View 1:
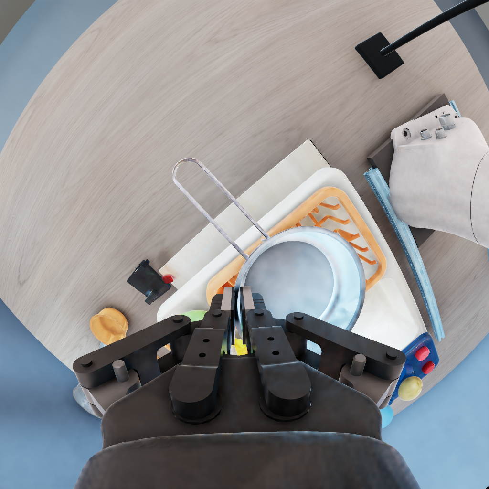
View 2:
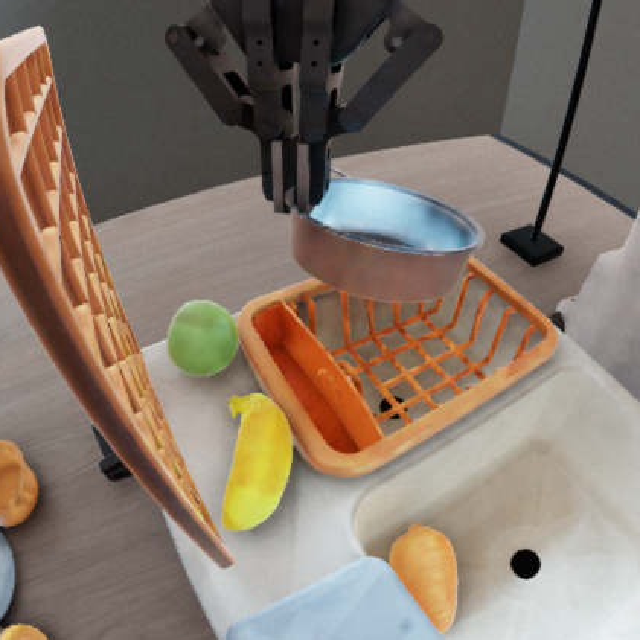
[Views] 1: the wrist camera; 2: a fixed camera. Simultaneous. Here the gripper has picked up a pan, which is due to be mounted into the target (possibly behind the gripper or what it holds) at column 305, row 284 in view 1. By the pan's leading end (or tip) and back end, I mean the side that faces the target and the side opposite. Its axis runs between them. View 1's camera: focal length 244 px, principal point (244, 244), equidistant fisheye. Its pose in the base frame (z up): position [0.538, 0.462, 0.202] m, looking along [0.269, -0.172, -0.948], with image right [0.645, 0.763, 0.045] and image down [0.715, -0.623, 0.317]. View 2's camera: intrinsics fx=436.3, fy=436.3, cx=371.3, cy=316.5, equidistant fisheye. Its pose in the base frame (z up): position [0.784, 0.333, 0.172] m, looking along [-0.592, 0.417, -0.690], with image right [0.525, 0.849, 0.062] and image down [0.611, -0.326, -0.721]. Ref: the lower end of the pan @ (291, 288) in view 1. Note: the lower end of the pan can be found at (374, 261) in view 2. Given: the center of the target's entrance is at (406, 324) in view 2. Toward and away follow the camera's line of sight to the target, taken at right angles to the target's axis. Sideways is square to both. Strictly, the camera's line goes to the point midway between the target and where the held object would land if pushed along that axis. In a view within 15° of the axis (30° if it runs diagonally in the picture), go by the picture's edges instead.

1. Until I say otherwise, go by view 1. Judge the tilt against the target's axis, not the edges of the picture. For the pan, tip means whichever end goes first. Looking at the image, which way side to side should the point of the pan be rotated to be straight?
Right
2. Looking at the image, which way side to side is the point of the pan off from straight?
Left
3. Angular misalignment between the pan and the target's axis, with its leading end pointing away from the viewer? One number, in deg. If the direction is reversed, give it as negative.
8
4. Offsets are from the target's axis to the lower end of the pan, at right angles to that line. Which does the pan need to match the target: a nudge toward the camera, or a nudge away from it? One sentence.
It needs a nudge away from the camera.
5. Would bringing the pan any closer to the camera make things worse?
Yes
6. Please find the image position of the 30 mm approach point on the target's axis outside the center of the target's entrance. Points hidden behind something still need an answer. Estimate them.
(315, 301)
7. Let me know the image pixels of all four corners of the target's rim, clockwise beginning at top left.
(209, 295), (334, 190), (386, 271), (278, 354)
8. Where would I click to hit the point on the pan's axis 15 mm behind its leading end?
(298, 294)
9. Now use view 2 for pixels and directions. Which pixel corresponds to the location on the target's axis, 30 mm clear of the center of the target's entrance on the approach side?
(413, 280)
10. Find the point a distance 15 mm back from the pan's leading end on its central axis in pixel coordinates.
(380, 234)
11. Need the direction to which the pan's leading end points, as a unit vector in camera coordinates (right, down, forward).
[-0.20, 0.83, 0.52]
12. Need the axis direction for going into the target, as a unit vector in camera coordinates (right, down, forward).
[-0.06, 0.72, 0.69]
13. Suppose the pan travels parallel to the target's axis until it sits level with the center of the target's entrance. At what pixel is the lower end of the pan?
(370, 303)
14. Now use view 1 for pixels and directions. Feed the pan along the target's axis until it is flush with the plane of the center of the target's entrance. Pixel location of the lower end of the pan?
(284, 273)
